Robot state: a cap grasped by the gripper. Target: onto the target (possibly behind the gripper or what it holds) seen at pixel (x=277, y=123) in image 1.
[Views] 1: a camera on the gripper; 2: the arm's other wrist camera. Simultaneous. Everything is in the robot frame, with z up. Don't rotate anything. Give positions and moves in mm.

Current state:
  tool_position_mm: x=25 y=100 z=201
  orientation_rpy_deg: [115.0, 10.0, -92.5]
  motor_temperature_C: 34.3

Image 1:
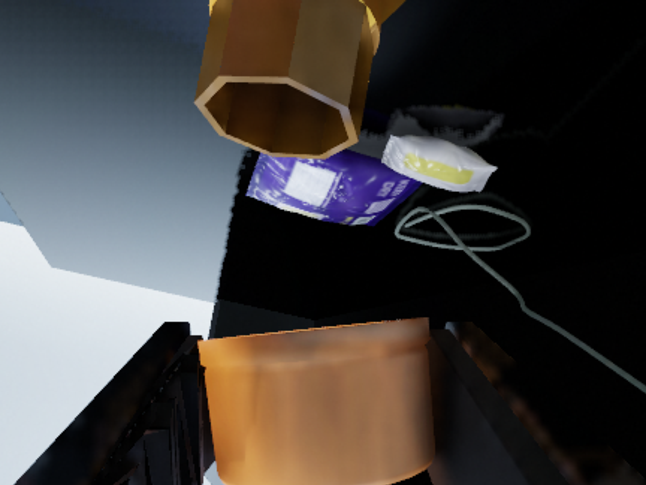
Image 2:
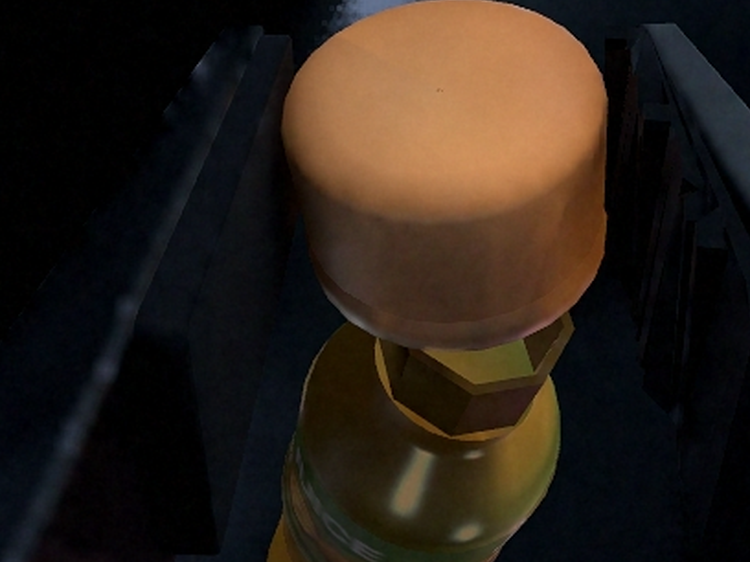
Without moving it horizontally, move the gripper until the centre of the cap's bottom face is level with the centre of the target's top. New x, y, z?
x=25 y=100 z=170

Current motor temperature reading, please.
34.3 C

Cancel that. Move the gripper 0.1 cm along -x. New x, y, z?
x=24 y=100 z=201
